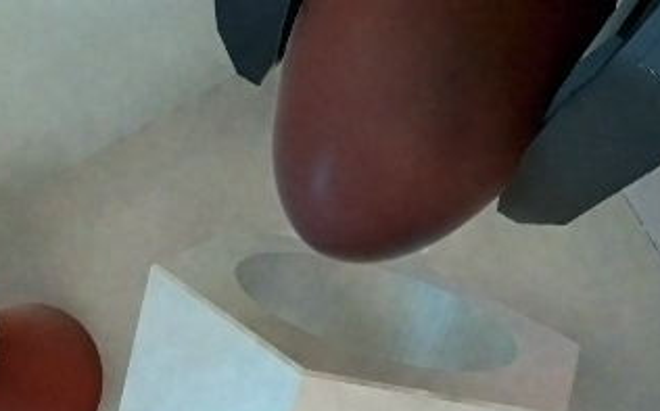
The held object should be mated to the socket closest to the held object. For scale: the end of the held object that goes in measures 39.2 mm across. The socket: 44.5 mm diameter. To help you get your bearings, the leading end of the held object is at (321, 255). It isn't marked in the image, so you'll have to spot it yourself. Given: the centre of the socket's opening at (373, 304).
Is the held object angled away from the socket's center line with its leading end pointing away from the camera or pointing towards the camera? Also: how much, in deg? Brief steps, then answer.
If it were straight, the held object would be seen about 75° from end-on
It's seen about 91° from end-on
Its rear end leans 91 - 75 = 16° away from the camera, so its leading end points towards the camera
So: towards, 16 deg
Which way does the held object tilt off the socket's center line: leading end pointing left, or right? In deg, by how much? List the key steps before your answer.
Leading end at (321, 255)
30 mm back along its center line: (429, 61)
If it were straight, that would be at (389, 40)
The difference has a component of 43.9 px right
At about 7.47 px/mm, that's 43.9 / 7.47 = 5.9 mm
Its rear end leans asin(5.9 / 30) = 11° that way, so its leading end points left
So: left, 11 deg
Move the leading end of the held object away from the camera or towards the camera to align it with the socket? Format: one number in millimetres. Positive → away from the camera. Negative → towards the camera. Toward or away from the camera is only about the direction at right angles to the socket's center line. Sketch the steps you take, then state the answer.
Leading end at (321, 255), socket at (373, 304)
Gap along the axis ≈ 6.9 mm
Pushed straight in, it lands at (308, 298)
Its miss has a component of 12.8 px towards the camera
Scale that way ≈ 1.97 px/mm
Offset = 12.8 / 1.97 = 6.5 mm
So: 6.5
